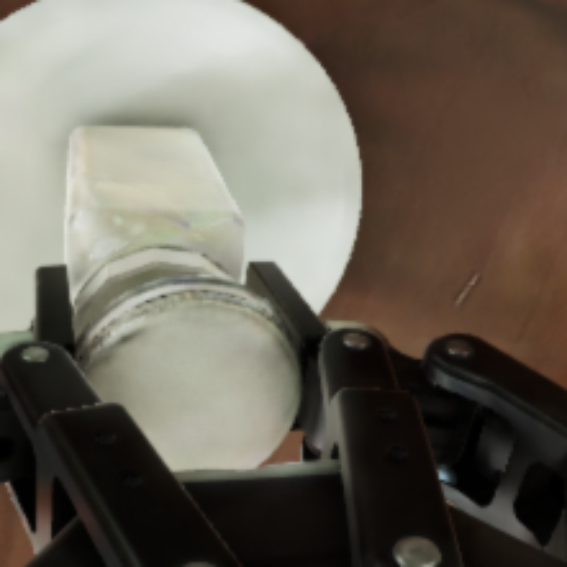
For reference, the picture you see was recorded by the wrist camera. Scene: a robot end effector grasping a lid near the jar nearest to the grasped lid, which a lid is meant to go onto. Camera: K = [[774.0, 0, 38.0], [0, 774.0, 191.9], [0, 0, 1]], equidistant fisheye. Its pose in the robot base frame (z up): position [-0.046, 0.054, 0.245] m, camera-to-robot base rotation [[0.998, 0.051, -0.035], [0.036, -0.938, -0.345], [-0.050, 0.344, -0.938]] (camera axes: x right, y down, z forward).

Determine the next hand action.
Tilt the lid's tail end 3.3° to the left, pivoting on its leading end. Shift the lid 2.7 mm to the left and 2.1 mm further from the camera. Then guide it straight on.
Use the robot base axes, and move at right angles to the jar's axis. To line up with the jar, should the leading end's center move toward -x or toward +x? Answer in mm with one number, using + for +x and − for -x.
-2.0
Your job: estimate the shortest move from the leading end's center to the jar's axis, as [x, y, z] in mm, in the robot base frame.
[-2.0, -2.7, 0.0]
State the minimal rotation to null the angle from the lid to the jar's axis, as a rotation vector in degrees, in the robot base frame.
[2, -3, 0]
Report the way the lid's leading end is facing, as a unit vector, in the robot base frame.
[-0.05, -0.03, -1.00]
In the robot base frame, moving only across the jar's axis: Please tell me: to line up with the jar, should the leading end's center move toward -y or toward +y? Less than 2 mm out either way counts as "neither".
-y
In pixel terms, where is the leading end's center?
(181, 379)
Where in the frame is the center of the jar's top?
(160, 343)
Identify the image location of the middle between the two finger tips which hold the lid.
(153, 297)
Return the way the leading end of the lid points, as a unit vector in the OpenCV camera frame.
[0.00, -0.32, 0.95]
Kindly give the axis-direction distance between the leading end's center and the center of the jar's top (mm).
17.4 mm
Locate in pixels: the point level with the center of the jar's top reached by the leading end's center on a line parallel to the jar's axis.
(172, 332)
